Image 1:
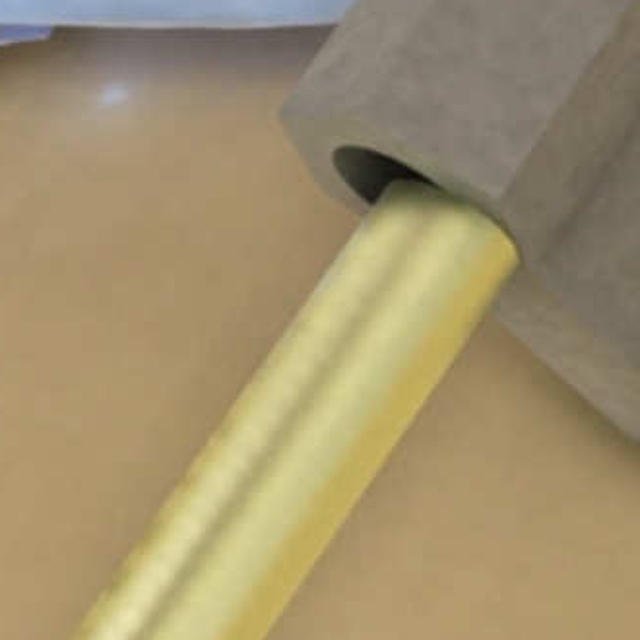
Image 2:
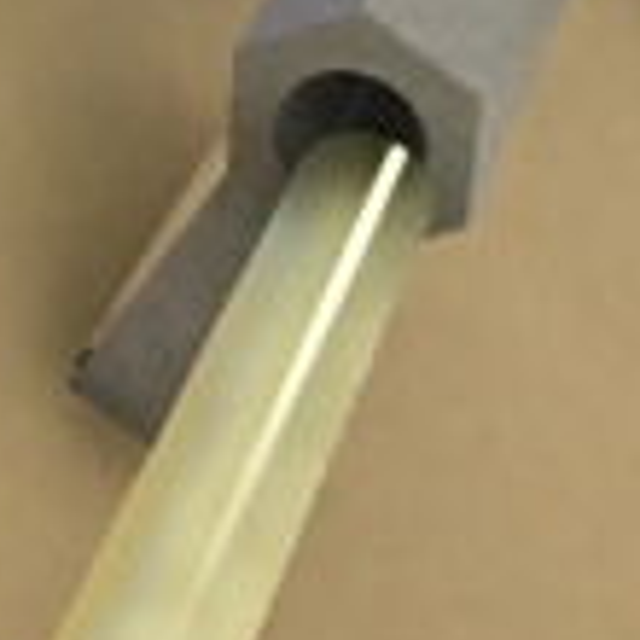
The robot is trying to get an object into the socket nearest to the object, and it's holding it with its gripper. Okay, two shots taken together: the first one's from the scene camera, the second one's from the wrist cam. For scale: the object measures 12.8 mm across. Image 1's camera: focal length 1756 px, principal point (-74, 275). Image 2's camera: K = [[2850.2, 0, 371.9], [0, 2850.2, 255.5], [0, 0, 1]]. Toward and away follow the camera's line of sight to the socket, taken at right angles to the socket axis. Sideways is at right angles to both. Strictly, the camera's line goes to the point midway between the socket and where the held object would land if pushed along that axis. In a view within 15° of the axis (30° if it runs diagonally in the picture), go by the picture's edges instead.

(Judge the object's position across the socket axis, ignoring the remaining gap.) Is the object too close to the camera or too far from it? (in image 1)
Too close
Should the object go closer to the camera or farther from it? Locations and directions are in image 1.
Farther
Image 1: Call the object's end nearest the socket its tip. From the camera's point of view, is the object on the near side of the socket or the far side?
The near side.
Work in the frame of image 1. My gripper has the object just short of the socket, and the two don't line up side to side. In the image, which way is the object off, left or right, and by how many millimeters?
Right, 4.9 mm
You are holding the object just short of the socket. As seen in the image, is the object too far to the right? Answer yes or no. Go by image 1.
Yes
